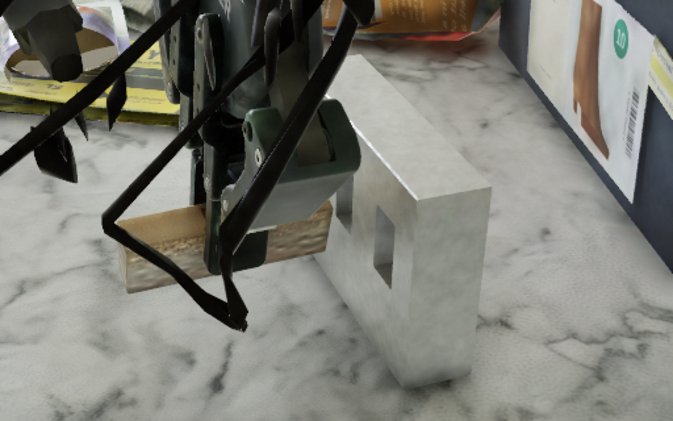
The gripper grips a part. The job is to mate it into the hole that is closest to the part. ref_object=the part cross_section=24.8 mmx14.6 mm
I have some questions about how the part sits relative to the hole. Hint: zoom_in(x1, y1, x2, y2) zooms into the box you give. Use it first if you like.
zoom_in(0, 21, 400, 421)
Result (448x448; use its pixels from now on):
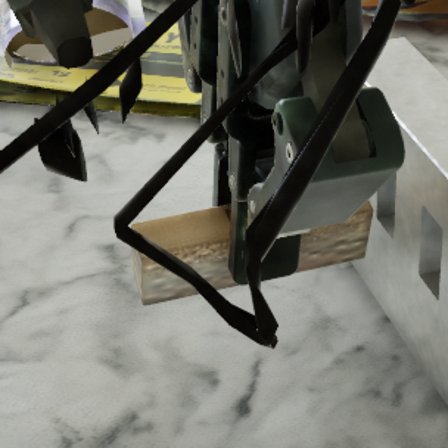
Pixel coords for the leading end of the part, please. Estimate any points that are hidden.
x=362, y=218
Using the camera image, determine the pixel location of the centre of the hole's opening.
x=386, y=195
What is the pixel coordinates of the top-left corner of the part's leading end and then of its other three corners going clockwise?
x=359, y=177, x=375, y=210, x=365, y=259, x=350, y=226
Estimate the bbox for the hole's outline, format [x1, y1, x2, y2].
[376, 149, 396, 241]
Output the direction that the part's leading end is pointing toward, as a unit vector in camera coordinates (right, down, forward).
[0.93, -0.19, 0.32]
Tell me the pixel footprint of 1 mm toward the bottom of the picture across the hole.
3.1
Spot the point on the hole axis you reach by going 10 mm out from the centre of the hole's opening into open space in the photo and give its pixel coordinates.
x=357, y=200
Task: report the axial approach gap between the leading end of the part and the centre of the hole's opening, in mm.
7.5 mm
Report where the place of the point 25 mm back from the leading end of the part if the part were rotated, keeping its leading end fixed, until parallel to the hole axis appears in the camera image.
x=289, y=231
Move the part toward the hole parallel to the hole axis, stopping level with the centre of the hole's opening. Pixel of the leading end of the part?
x=383, y=214
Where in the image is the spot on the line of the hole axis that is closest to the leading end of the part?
x=364, y=199
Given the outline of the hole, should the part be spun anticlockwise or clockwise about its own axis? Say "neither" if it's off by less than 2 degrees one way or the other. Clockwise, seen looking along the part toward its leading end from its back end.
anticlockwise
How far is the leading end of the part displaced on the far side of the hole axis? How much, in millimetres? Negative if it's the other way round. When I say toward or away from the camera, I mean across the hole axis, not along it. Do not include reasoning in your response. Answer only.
+5.5
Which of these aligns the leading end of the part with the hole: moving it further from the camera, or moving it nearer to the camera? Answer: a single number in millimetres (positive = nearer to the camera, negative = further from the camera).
+5.5
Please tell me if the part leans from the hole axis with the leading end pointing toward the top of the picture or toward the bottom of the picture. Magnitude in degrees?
up, 1 degree
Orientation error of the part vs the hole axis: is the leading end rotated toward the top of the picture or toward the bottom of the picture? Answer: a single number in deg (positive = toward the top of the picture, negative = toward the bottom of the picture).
+1
